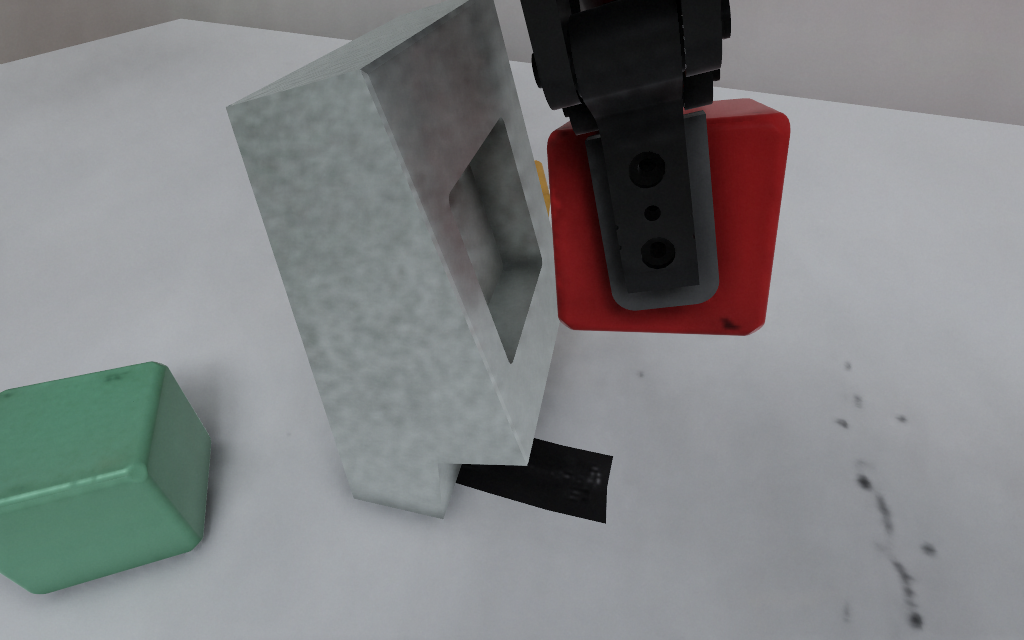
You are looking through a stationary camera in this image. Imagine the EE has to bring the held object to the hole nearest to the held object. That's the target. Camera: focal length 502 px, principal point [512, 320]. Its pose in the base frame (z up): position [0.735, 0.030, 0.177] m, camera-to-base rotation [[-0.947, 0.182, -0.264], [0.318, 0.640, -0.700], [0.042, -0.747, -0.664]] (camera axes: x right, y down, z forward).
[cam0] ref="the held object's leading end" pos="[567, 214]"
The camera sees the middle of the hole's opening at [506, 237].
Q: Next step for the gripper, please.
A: Swing the held object's tail end 6.2 degrees toward the top of the picture and 2.3 degrees toward the viewer, pivoting on its leading end. Roll it 13.7 degrees anticlockwise, as seen from its tail end. Move the held object 0.40 cm toward the bottom of the picture. Then slide it straight in.
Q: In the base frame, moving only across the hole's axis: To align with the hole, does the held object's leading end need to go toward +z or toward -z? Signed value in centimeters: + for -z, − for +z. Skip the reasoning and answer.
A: 0.35
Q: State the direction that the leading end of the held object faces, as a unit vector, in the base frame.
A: [0.83, -0.52, -0.20]
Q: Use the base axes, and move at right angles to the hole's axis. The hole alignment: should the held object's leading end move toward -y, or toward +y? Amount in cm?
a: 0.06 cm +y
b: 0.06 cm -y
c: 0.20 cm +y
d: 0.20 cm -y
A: c
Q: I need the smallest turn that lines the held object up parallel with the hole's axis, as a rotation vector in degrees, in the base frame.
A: [4, 5, 1]
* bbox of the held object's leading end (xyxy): [543, 112, 583, 332]
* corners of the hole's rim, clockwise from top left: [502, 114], [543, 262], [511, 368], [446, 197]
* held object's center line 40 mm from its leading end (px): [726, 209]
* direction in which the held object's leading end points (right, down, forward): [-0.96, -0.03, 0.28]
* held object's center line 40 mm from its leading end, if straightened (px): [727, 191]
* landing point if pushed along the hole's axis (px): [504, 223]
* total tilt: 6.6 degrees
